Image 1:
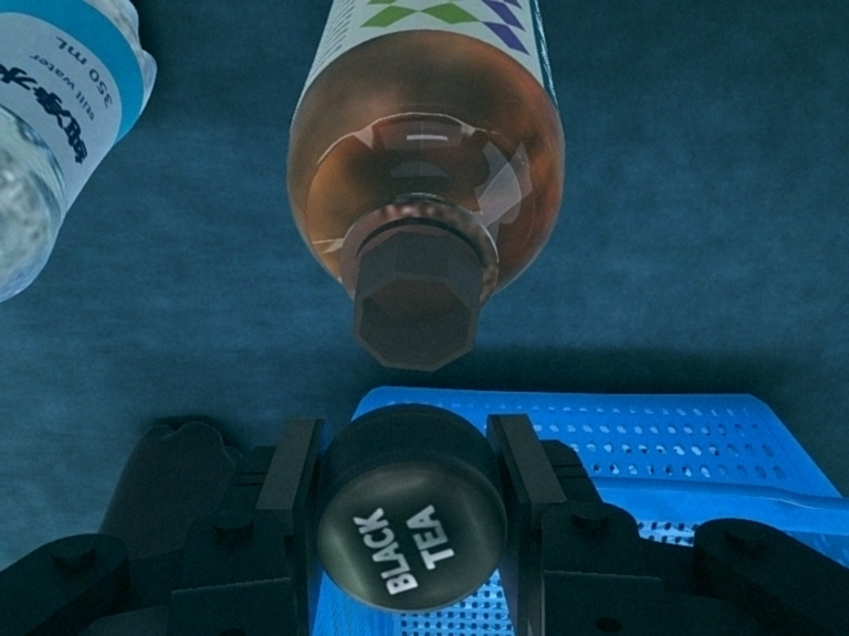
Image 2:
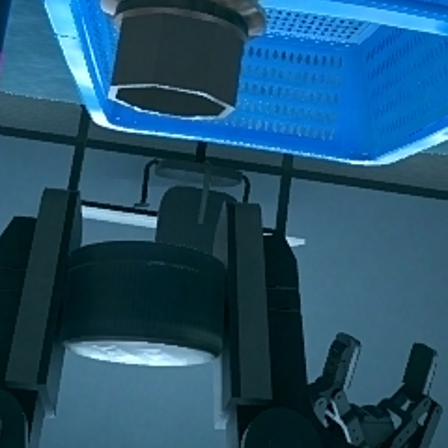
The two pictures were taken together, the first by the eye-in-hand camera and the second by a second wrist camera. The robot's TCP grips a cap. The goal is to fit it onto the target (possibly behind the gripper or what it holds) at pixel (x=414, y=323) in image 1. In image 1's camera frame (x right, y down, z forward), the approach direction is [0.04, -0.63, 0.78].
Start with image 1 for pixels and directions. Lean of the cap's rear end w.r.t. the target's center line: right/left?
right
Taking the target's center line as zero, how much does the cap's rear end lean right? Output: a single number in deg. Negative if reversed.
3
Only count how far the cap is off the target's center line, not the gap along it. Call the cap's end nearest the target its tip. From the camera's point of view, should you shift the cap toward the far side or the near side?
The near side
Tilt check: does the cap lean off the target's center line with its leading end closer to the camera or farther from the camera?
farther
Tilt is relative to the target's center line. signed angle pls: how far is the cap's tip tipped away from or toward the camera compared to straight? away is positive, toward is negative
+16°
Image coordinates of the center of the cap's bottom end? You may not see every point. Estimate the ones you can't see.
[409, 480]
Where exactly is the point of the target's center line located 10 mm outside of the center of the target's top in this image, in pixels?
[412, 359]
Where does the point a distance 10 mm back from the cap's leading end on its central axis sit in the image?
[410, 517]
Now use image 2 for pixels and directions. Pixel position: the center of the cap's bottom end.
[147, 264]
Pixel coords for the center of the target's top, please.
[169, 102]
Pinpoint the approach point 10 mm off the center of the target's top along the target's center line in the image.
[161, 155]
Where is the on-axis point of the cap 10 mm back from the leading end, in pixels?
[142, 317]
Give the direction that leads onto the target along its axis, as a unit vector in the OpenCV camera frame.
[0.15, -0.96, 0.22]
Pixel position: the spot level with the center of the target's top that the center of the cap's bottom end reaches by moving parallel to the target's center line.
[169, 114]
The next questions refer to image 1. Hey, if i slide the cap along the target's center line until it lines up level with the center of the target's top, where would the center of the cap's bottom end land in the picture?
[416, 361]
